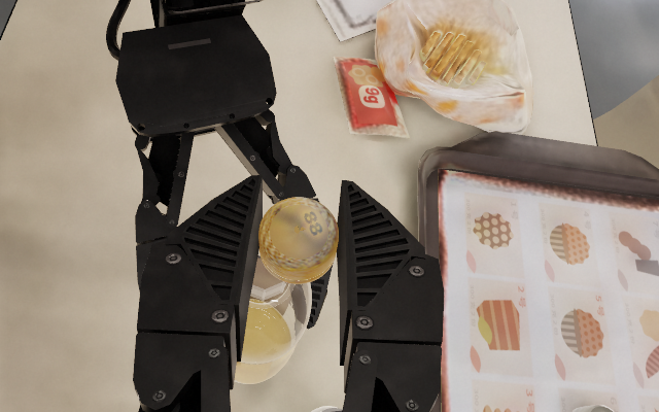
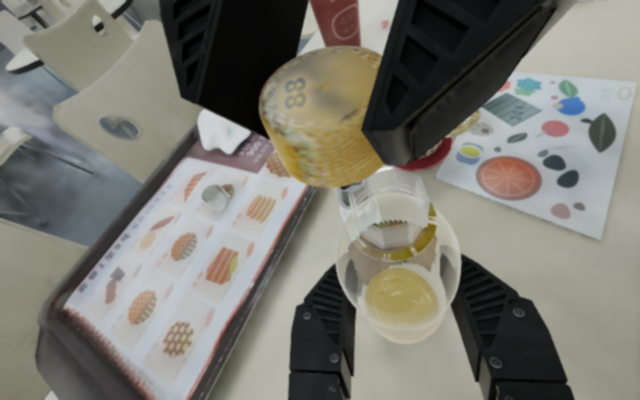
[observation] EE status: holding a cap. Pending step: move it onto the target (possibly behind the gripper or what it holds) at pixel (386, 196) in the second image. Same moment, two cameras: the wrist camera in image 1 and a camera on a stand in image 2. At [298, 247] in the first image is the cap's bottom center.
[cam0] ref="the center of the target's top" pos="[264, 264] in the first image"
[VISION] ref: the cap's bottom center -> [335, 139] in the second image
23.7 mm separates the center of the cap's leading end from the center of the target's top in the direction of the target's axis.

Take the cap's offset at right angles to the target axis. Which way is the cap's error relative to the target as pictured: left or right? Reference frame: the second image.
Left
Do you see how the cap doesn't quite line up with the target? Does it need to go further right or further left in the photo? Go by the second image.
It needs to go further right.
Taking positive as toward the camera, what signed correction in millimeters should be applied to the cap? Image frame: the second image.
+5.7 mm
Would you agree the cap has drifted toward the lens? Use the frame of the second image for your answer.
No
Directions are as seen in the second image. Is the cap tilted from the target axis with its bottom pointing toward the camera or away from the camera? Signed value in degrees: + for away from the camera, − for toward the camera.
+2
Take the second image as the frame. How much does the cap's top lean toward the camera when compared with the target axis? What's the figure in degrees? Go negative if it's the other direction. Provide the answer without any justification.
+2
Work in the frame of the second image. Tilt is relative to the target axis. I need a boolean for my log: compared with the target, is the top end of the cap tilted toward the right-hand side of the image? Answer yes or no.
yes
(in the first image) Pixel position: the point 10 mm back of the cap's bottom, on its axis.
[298, 237]
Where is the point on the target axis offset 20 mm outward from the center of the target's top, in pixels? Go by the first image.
[267, 248]
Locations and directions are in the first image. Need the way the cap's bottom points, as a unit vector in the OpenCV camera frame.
[-0.08, 0.43, 0.90]
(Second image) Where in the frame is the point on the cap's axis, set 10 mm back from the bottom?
[329, 109]
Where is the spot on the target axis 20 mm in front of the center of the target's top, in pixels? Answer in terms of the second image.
[381, 154]
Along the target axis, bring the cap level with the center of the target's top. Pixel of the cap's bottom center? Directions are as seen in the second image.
[351, 189]
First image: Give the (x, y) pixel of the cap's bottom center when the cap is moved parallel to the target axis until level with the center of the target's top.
[291, 266]
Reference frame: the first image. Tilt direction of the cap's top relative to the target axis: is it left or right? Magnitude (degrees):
left, 5°
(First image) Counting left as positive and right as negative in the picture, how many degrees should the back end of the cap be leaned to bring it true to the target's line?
-5°
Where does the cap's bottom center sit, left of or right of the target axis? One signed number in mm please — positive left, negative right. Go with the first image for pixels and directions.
-11.8
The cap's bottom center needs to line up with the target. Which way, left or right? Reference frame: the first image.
left
